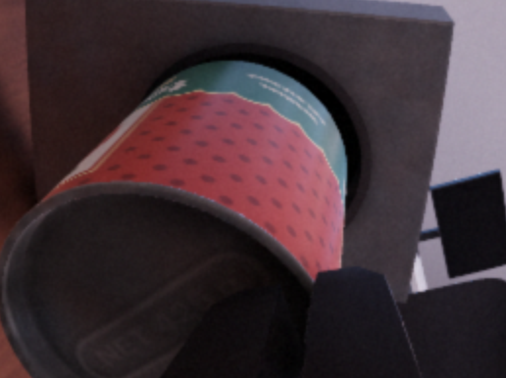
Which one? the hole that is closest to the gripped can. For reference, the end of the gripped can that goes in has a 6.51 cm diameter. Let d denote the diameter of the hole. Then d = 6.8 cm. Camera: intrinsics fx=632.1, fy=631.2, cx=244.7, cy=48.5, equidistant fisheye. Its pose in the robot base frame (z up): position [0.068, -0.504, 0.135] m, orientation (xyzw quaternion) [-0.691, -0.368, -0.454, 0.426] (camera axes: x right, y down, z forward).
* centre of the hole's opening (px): (247, 162)
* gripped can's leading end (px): (235, 167)
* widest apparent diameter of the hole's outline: 224 px
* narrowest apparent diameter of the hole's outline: 200 px
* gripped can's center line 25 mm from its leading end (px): (217, 205)
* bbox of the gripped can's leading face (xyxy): [131, 59, 346, 260]
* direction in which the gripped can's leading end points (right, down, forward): [0.17, -0.23, 0.96]
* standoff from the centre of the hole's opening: 5 mm
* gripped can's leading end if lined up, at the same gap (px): (244, 169)
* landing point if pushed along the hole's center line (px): (238, 159)

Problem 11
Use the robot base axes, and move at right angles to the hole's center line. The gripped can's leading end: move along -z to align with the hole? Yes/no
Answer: no

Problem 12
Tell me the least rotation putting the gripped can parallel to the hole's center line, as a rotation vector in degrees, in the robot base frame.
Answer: [0, 0, 1]

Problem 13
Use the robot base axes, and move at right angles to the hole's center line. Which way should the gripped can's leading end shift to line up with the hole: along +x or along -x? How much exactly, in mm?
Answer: 1 mm +x
